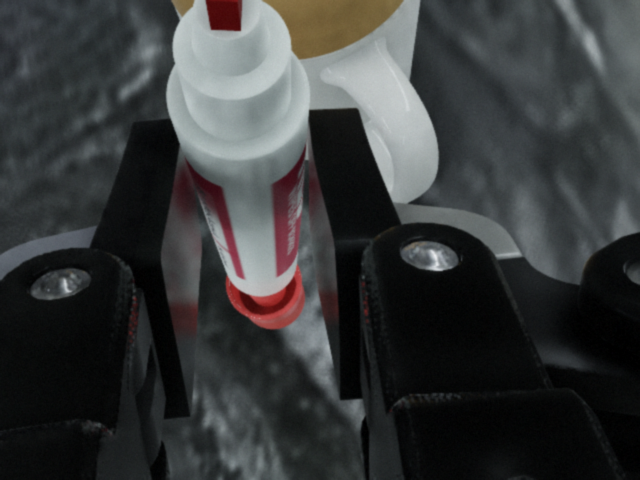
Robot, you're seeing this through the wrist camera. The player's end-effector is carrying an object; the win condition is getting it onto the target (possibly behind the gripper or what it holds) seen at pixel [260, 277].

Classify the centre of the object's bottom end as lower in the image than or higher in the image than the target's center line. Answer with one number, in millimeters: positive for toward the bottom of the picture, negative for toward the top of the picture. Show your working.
Bottom at [261, 261], target at [260, 277]
Gap along the axis ≈ 1.8 mm
Pushed straight on, it lands at [262, 263]
Its miss has a component of 14.1 px toward the top of the picture
Scale that way ≈ 4.1 px/mm
Offset = 14.1 / 4.1 = 3.4 mm
Final answer: -3.4
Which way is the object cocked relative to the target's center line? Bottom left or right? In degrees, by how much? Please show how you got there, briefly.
Bottom at [261, 261]
50 mm back along its center line: [252, 199]
If it were straight, that would be at [223, 195]
The difference has a component of 29.3 px right
At about 5.76 px/mm, that's 29.3 / 5.76 = 5.1 mm
Its top leans asin(5.1 / 50) = 6° that way, so its bottom points left
Final answer: Left, 6°
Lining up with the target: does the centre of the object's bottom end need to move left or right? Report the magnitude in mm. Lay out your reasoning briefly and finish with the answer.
Bottom at [261, 261], target at [260, 277]
Gap along the axis ≈ 1.8 mm
Pushed straight on, it lands at [262, 263]
Its miss has a component of 0.8 px right
Scale that way ≈ 4.17 px/mm
Offset = 0.8 / 4.17 = 0.2 mm
Final answer: Left, 0.2 mm
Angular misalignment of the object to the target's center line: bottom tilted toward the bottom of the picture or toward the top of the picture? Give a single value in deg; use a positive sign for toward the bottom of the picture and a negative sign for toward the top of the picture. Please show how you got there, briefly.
Bottom at [261, 261]
50 mm back along its center line: [252, 199]
If it were straight, that would be at [223, 195]
The difference has a component of 3.5 px toward the bottom of the picture
At about 5.53 px/mm, that's 3.5 / 5.53 = 0.6 mm
Its top leans asin(0.6 / 50) = 1° that way, so its bottom points toward the top of the picture
Final answer: -1
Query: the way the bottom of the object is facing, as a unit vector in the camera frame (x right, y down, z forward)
[-0.05, 0.24, 0.97]
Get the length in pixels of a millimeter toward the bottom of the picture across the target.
4.1
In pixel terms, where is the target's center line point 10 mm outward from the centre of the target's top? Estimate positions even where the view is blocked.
[255, 268]
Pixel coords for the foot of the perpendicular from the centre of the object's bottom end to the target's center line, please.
[259, 276]
